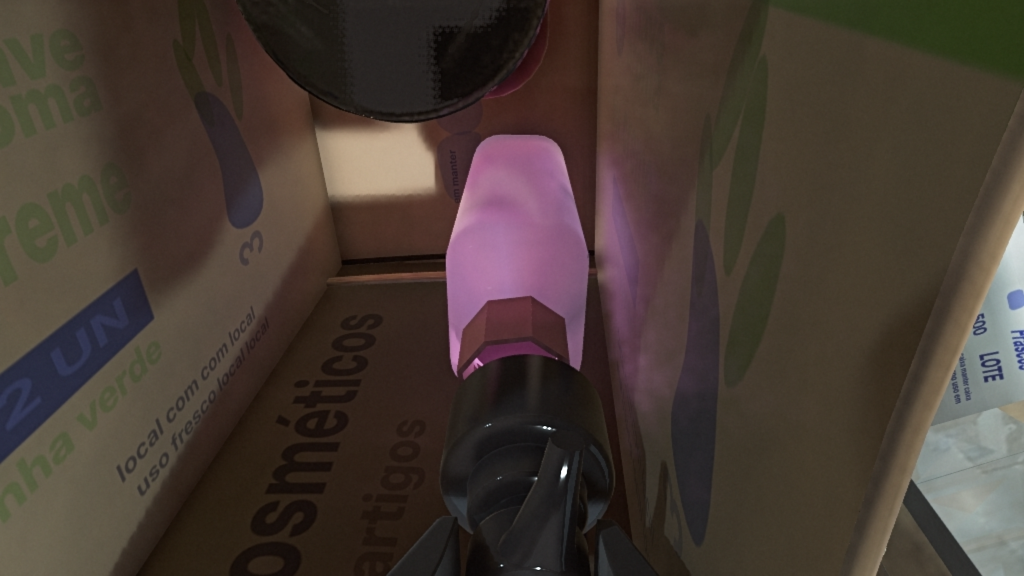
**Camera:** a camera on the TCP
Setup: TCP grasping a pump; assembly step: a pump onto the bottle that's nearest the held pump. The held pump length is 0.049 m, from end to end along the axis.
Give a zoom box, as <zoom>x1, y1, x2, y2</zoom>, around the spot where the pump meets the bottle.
<zoom>300, 206, 670, 576</zoom>
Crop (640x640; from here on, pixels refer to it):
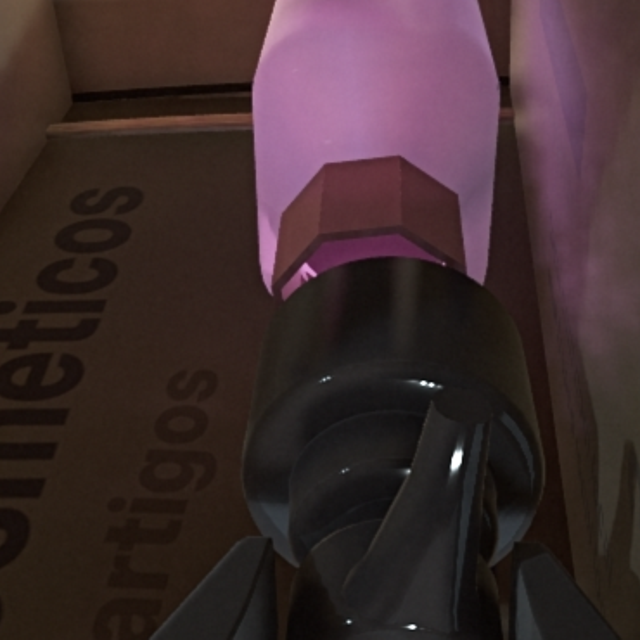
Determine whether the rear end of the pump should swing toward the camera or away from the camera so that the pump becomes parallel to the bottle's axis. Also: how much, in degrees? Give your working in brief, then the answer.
If it were straight, the pump would be seen about 41° from end-on
It's seen about 37° from end-on
Its rear end leans 41 - 37 = 4° toward the camera, so its leading end points away from the camera
Answer: 4 deg away
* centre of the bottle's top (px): [372, 310]
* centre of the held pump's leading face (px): [391, 369]
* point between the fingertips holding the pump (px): [392, 589]
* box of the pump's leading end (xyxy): [259, 256, 524, 471]
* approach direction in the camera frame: [0.01, -0.49, 0.87]
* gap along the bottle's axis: 12.0 mm
